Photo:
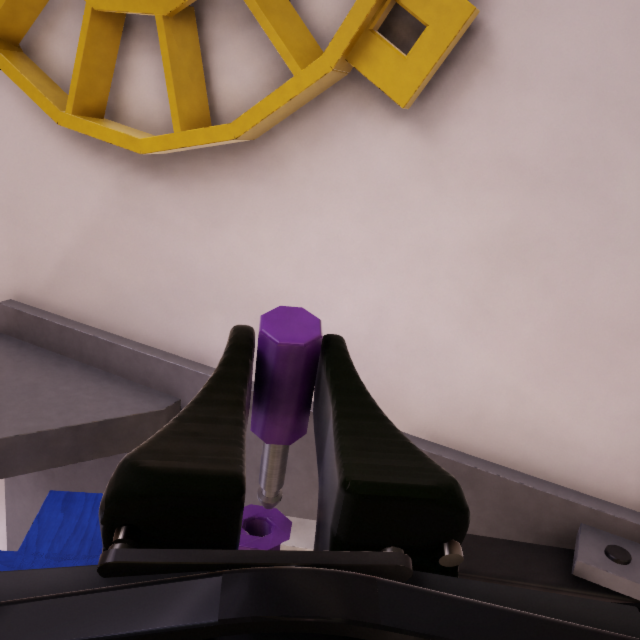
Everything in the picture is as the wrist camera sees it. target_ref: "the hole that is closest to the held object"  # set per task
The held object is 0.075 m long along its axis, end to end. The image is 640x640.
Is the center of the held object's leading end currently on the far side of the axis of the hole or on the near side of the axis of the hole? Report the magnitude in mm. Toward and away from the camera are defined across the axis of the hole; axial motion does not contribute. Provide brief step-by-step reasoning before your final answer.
Leading end at (268, 504), hole at (258, 526)
Gap along the axis ≈ 8.3 mm
Pushed straight in, it lands at (266, 525)
Its miss has a component of 1.2 px to the far side
Scale that way ≈ 1.9 px/mm
Offset = 1.2 / 1.9 = 0.6 mm
So: far side, 0.6 mm

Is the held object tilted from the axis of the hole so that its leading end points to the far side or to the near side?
far side

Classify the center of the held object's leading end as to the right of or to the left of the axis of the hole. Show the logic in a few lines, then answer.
Leading end at (268, 504), hole at (258, 526)
Gap along the axis ≈ 8.3 mm
Pushed straight in, it lands at (266, 525)
Its miss has a component of 7.5 px right
Scale that way ≈ 3.05 px/mm
Offset = 7.5 / 3.05 = 2.5 mm
So: right

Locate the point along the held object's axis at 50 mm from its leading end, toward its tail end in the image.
(282, 394)

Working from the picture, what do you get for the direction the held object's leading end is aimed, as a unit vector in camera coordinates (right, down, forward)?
[-0.13, 0.78, 0.61]

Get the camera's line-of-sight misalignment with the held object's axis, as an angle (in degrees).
36°
